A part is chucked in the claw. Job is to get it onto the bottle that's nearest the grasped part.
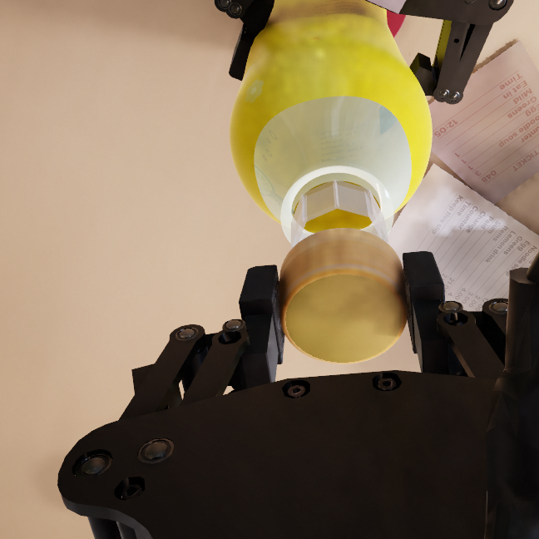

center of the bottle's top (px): (339, 245)
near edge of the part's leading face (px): (337, 226)
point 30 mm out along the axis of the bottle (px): (345, 320)
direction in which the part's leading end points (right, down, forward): [0.01, -0.57, 0.82]
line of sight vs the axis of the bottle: 36 deg
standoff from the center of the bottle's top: 11.7 mm
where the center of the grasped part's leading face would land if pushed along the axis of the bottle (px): (339, 251)
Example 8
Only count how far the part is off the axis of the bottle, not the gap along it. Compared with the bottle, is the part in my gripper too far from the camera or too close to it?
It's too far from the camera.
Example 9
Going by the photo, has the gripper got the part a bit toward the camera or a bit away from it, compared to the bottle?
A bit away from the camera, 1.9 mm.
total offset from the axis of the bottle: 1.9 mm
